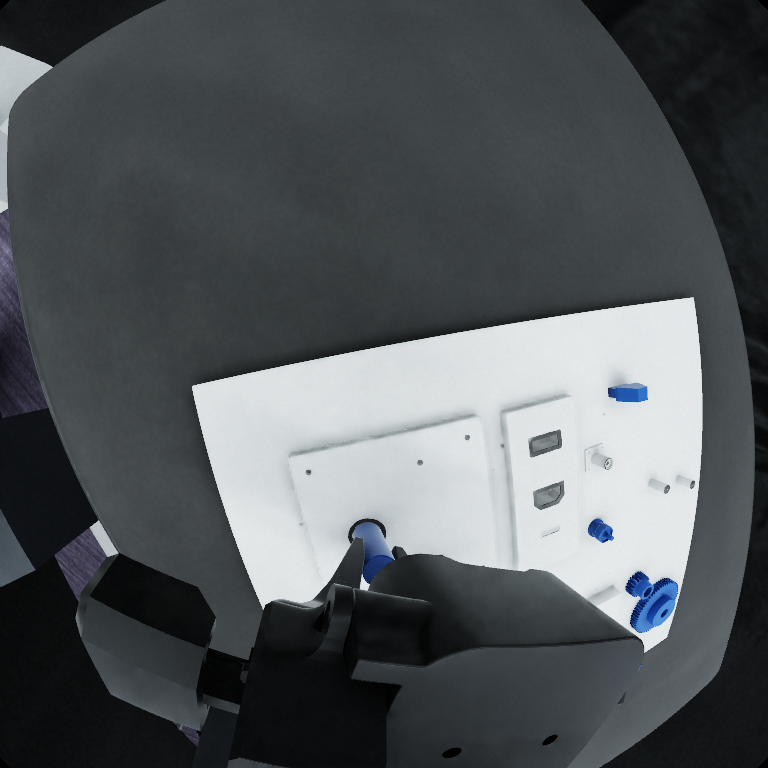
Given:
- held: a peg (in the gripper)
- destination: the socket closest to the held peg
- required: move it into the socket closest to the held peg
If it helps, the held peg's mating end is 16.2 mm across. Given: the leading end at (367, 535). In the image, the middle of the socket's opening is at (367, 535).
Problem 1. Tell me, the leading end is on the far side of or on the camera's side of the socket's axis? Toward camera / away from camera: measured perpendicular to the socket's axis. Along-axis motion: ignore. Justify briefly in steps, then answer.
Leading end at (367, 535), socket at (367, 535)
Gap along the axis ≈ 4.0 mm
Pushed straight in, it lands at (366, 531)
Its miss has a component of 3.4 px towards the camera
Scale that way ≈ 1.5 px/mm
Offset = 3.4 / 1.5 = 2.3 mm
So: camera's side

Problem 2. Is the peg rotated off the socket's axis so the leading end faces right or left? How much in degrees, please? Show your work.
Leading end at (367, 535)
30 mm back along its center line: (374, 554)
If it were straight, that would be at (372, 562)
The difference has a component of 3.4 px right
At about 2.04 px/mm, that's 3.4 / 2.04 = 1.7 mm
Its rear end leans asin(1.7 / 30) = 3° that way, so its leading end points left
So: left, 3°

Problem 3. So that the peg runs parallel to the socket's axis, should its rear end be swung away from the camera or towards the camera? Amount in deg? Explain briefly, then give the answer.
If it were straight, the peg would be seen about 28° from end-on
It's seen about 21° from end-on
Its rear end leans 28 - 21 = 7° towards the camera, so its leading end points away from the camera
So: away, 7°

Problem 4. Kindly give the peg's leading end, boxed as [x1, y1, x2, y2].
[353, 521, 381, 547]

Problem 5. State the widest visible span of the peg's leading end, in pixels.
29 px

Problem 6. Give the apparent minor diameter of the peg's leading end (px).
26 px

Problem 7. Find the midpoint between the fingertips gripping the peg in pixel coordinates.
(372, 548)

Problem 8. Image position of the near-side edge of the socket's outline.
(364, 522)

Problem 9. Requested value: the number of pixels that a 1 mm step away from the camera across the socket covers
1.5

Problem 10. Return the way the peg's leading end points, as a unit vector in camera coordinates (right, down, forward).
[-0.16, 0.07, 0.98]

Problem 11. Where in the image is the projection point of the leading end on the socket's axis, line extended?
(367, 538)
